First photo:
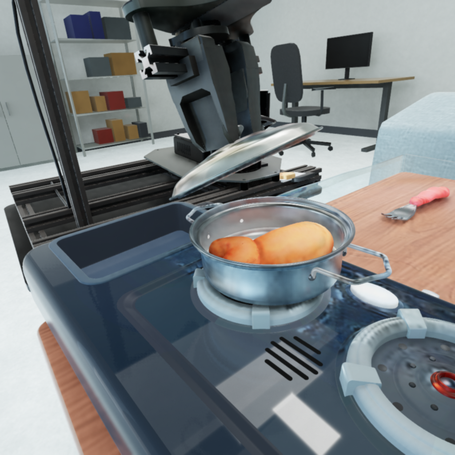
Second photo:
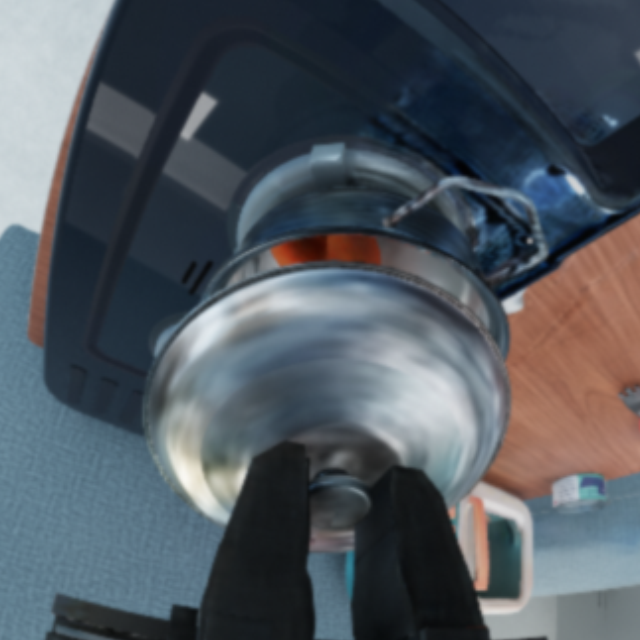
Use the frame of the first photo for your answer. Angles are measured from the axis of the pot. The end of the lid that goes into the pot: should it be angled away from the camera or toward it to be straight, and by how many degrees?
Away from the camera, 14°
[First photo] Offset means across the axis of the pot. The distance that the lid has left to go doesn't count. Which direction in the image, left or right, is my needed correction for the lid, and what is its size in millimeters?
Right, 14 mm
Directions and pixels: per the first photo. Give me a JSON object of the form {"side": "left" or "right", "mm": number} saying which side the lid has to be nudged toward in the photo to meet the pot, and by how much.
{"side": "right", "mm": 14}
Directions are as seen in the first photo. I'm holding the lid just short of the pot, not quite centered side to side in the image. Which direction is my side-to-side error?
Leftward.
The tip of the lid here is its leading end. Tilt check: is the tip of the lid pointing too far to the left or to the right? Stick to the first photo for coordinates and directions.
right
